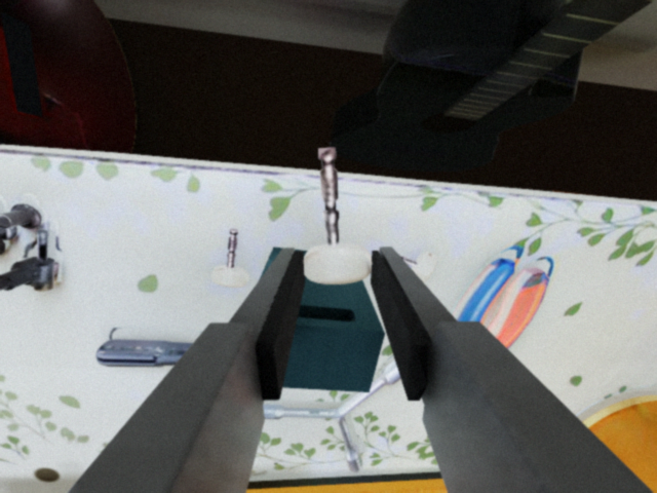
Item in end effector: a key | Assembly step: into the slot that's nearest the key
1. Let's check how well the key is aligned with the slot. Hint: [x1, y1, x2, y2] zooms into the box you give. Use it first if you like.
[200, 60, 490, 350]
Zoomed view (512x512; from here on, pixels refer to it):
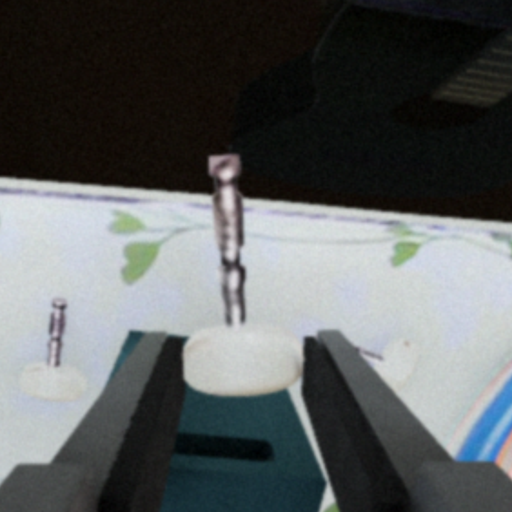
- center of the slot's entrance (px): (219, 446)
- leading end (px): (245, 390)
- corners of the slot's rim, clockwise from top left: (164, 431), (270, 440), (276, 462), (161, 452)
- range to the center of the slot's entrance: 10.4 cm
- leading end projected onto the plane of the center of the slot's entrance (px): (230, 469)
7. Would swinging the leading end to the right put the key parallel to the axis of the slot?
no
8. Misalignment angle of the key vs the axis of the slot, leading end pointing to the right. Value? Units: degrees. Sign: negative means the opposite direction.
12
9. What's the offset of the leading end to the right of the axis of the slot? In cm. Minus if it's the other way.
0.34
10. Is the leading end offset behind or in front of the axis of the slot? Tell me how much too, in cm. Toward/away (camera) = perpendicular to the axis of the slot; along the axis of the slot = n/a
0.74 cm in front
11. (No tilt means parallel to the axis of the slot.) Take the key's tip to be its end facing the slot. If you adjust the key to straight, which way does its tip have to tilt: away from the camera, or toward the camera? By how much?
Toward the camera, 2 degrees
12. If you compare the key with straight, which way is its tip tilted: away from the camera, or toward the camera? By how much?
Away from the camera, 2 degrees
